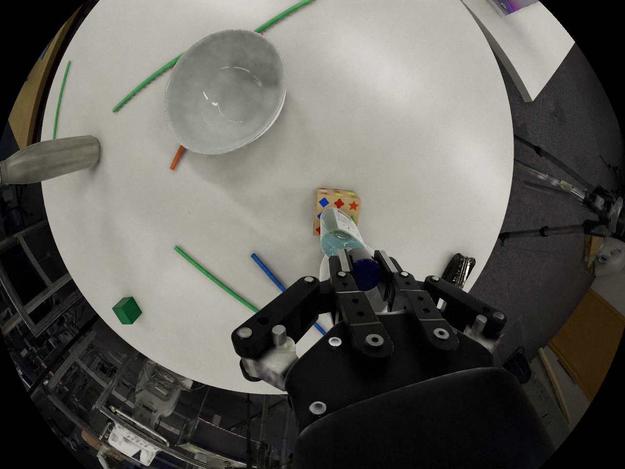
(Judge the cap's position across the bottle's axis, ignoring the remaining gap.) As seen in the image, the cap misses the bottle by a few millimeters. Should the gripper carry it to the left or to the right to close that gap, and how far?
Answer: To the left, 7.2 mm

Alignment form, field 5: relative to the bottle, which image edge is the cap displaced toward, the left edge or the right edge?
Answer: Right edge

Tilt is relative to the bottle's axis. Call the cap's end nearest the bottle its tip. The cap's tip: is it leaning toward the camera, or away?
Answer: away

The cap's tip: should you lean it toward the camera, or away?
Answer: toward
